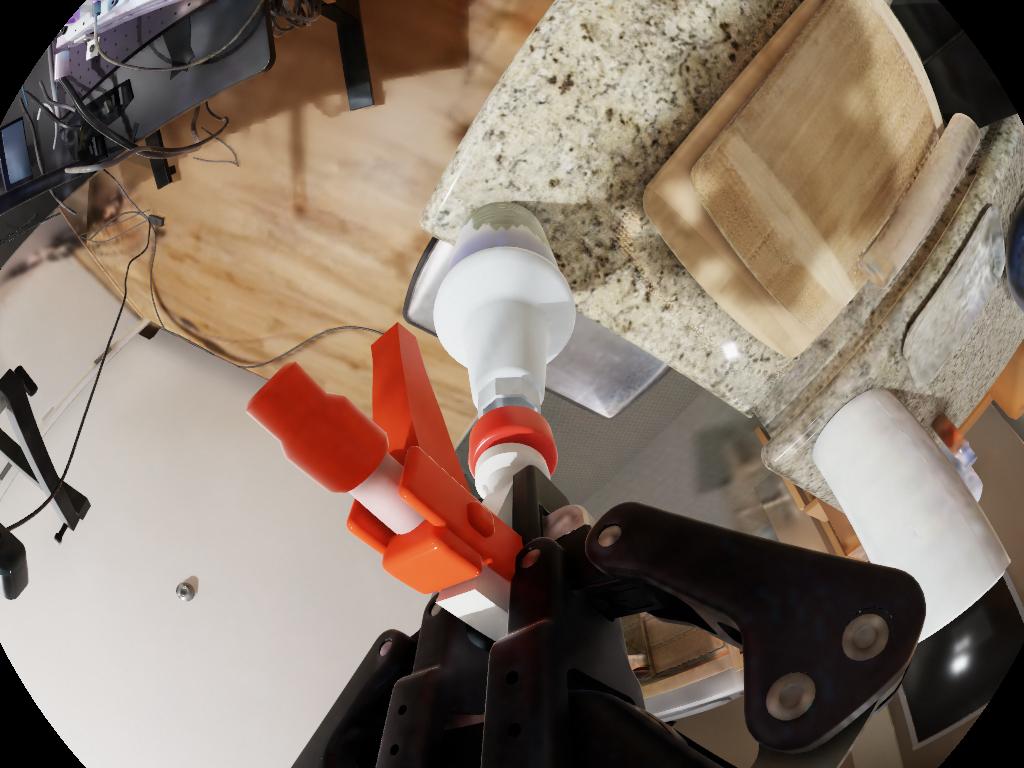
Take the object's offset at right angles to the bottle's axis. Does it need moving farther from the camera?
No.
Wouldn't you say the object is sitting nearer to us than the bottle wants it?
No
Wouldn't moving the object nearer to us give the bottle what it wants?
Yes
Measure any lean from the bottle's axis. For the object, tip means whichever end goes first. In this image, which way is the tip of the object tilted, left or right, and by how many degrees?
Left, 2 degrees
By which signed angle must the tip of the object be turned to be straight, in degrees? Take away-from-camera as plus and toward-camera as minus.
-11°
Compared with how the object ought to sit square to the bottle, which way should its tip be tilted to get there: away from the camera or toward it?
Toward it
